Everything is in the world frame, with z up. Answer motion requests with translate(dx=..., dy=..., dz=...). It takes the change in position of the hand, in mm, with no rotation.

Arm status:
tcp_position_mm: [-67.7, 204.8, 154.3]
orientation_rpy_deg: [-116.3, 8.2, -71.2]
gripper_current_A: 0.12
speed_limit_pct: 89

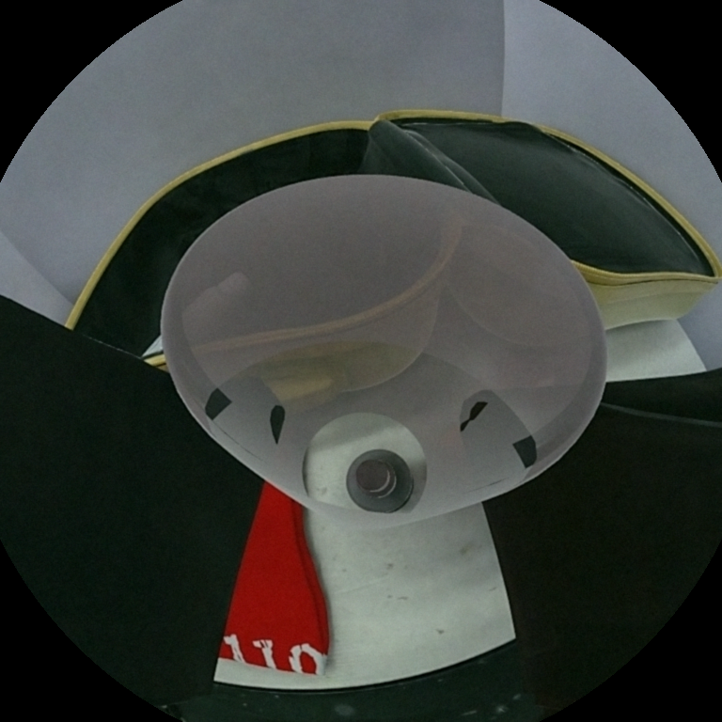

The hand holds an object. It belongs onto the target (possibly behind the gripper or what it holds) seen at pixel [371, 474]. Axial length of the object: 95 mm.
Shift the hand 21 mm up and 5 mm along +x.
translate(dx=5.0, dy=0.0, dz=21.0)
